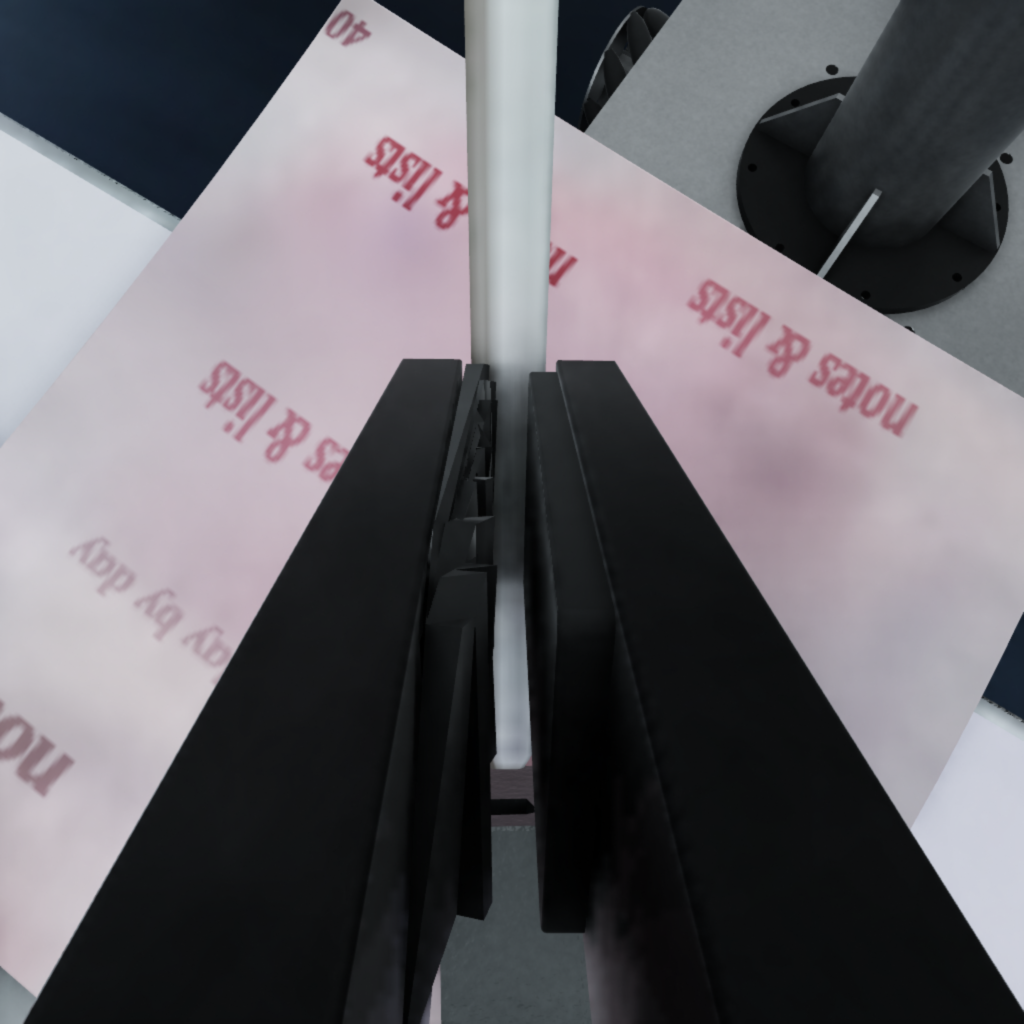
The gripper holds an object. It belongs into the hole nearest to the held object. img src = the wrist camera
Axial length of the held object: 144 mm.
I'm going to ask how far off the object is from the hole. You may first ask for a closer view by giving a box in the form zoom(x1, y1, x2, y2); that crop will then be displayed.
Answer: zoom(330, 530, 680, 880)
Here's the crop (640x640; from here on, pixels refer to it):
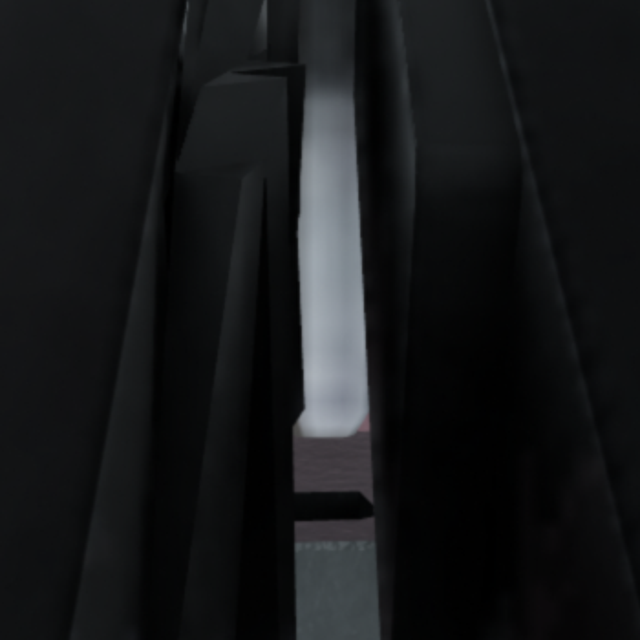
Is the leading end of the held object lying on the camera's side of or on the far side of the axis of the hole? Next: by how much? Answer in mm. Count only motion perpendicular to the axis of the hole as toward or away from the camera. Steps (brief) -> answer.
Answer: Leading end at (320, 423), hole at (312, 506)
Gap along the axis ≈ 6.4 mm
Pushed straight in, it lands at (321, 504)
Its miss has a component of 1.4 px away from the camera
Scale that way ≈ 6.11 px/mm
Offset = 1.4 / 6.11 = 0.2 mm
=> 0.2 mm to the far side
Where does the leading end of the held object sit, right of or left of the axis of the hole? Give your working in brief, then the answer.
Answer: Leading end at (320, 423), hole at (312, 506)
Gap along the axis ≈ 6.4 mm
Pushed straight in, it lands at (321, 504)
Its miss has a component of 8.7 px right
Scale that way ≈ 13.05 px/mm
Offset = 8.7 / 13.05 = 0.7 mm
=> right
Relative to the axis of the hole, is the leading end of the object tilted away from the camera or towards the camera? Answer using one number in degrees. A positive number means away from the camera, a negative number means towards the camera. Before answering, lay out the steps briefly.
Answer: If it were straight, the object would be seen about 68° from end-on
It's seen about 50° from end-on
Its rear end leans 68 - 50 = 18° towards the camera, so its leading end points away from the camera
=> 18
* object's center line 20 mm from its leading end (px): (322, 193)
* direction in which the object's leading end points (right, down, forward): [-0.01, 0.94, 0.35]
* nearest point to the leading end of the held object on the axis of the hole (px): (311, 424)
